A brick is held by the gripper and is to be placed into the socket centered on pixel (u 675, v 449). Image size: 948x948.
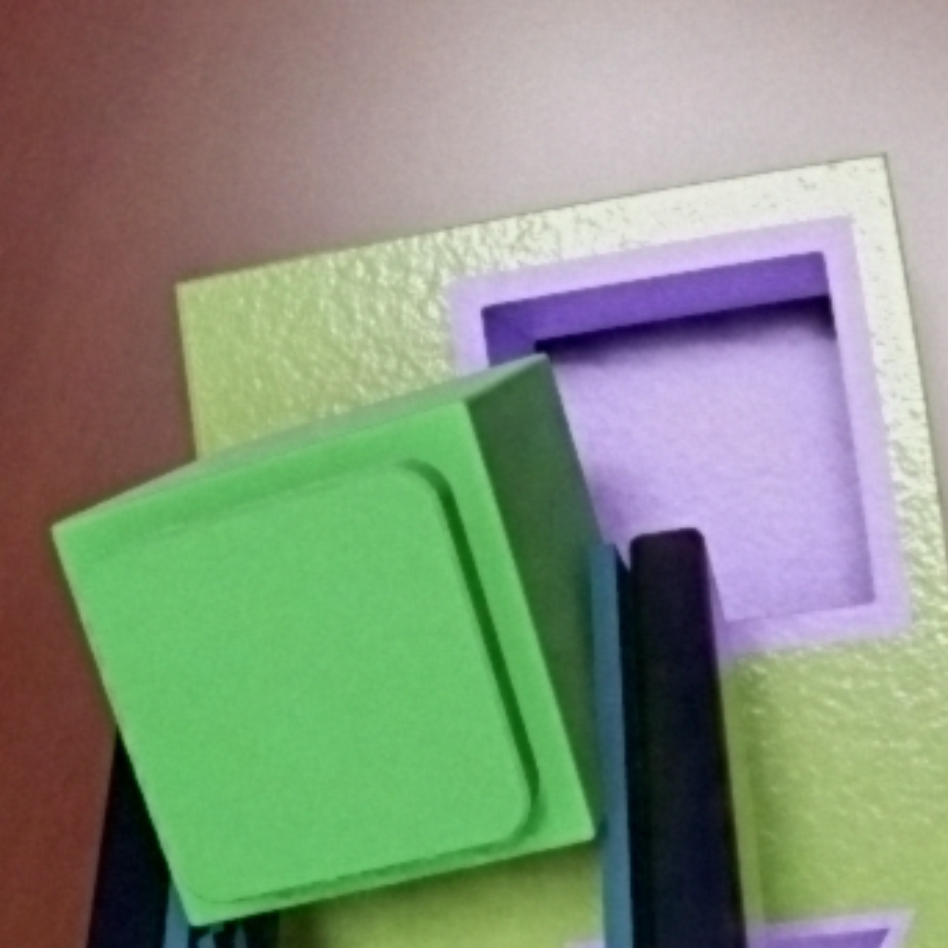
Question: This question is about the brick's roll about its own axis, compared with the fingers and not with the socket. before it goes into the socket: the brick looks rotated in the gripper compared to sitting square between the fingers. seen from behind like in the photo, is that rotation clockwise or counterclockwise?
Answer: counterclockwise
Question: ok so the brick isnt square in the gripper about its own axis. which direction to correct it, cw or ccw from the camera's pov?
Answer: cw
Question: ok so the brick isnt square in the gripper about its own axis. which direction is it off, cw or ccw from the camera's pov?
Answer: ccw
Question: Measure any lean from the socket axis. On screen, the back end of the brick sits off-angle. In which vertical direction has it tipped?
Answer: Down
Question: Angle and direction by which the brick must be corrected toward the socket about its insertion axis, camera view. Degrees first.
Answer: 7° clockwise
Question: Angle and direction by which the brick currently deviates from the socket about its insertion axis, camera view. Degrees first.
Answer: 7° counterclockwise
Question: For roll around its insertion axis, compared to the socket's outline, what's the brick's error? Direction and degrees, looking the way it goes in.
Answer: Counterclockwise 7°
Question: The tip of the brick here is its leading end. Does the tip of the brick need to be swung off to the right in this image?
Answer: Yes.
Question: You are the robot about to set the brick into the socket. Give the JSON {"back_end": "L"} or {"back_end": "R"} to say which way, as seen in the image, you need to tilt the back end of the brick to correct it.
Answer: {"back_end": "L"}
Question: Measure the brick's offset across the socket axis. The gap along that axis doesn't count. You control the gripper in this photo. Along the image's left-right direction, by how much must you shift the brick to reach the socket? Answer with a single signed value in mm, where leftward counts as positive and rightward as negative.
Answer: -21.4 mm
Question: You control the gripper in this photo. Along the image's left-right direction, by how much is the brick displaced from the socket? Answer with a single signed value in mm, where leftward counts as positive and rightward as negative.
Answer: +21.4 mm
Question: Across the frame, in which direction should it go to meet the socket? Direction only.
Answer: right
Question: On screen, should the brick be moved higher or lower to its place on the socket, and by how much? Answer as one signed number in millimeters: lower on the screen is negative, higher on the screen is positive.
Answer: +11.0 mm
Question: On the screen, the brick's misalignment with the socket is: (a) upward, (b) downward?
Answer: (b) downward
